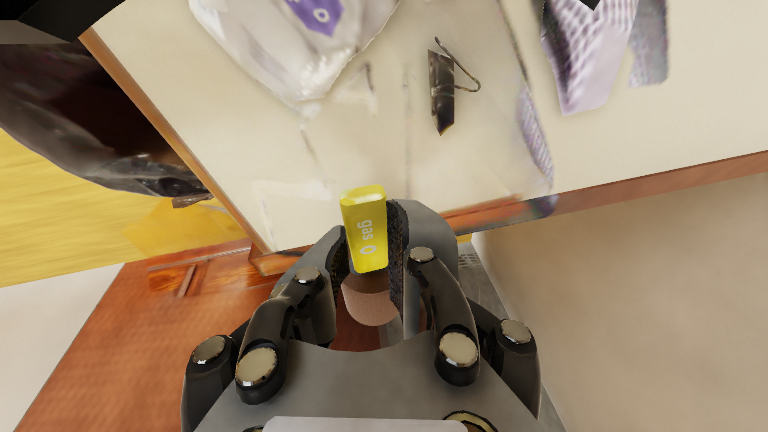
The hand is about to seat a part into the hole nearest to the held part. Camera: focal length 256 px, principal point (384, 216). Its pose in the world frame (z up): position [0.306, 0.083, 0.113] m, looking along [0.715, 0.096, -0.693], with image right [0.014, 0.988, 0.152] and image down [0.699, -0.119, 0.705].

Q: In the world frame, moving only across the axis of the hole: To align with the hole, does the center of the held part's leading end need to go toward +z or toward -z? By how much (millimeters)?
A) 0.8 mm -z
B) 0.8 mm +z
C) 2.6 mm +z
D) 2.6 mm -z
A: D

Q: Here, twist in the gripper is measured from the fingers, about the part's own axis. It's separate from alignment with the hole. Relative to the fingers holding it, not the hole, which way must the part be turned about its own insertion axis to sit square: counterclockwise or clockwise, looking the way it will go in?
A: Clockwise

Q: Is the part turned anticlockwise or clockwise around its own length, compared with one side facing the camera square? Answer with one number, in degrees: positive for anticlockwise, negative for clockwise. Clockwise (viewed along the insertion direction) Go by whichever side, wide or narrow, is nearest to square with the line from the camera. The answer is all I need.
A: 5.4

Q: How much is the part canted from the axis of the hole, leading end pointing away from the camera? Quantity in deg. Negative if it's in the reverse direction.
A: 3.6

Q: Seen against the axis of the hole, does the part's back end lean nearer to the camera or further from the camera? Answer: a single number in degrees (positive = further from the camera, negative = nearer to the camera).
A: -3.6

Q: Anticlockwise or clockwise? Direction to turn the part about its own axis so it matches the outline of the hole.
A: clockwise

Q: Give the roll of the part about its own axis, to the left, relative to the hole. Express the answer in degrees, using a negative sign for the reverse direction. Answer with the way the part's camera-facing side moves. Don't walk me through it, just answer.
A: -4.2

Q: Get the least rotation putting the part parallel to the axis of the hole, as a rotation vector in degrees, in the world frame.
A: [0, -4, -1]

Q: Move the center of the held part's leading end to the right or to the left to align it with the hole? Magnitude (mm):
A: 0.3 mm right

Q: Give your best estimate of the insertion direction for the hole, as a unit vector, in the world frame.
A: [1.00, 0.00, 0.00]

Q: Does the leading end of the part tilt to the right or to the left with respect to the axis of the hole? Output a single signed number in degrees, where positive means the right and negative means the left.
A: 1.1

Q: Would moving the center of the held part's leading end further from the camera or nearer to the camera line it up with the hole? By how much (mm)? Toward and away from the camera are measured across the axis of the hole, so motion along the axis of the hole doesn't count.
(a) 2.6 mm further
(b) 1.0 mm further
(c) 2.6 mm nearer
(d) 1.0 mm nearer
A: a

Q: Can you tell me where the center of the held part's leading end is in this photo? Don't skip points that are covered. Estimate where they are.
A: (371, 264)

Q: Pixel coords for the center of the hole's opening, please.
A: (371, 262)

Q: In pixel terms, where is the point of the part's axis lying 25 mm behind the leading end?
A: (368, 240)

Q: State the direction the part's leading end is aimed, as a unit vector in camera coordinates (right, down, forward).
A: [0.03, 0.65, 0.76]

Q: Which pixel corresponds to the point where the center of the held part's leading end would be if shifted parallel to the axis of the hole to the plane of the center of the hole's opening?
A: (371, 265)
